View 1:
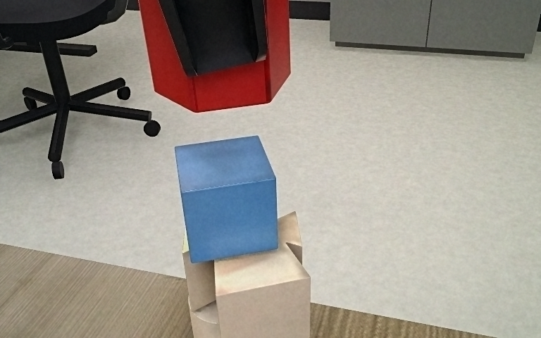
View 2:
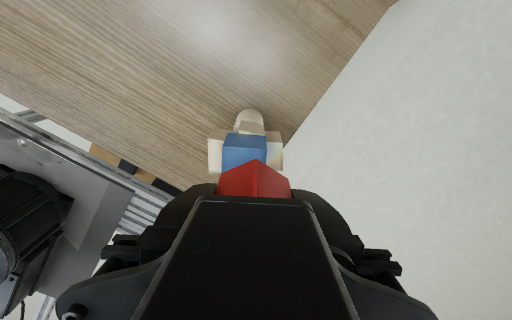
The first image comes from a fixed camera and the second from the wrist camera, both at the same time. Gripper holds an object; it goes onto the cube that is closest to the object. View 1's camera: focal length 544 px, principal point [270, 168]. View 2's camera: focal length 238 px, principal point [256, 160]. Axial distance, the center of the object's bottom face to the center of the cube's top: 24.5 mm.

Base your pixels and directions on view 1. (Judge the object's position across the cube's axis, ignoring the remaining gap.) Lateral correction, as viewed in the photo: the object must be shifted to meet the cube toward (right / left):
Left
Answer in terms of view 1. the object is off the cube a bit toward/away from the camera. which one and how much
away, 8 mm
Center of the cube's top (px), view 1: [222, 160]
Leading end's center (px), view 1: [224, 83]
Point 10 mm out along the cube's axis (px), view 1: [220, 134]
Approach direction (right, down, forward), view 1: [0.04, 0.85, 0.53]
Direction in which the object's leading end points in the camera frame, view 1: [0.05, 0.85, 0.53]
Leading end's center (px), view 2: [253, 193]
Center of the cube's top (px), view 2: [243, 168]
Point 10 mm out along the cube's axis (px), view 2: [242, 175]
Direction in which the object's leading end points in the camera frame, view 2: [0.01, -0.39, 0.92]
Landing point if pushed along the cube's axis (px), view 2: [253, 174]
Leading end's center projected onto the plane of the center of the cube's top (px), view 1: [229, 148]
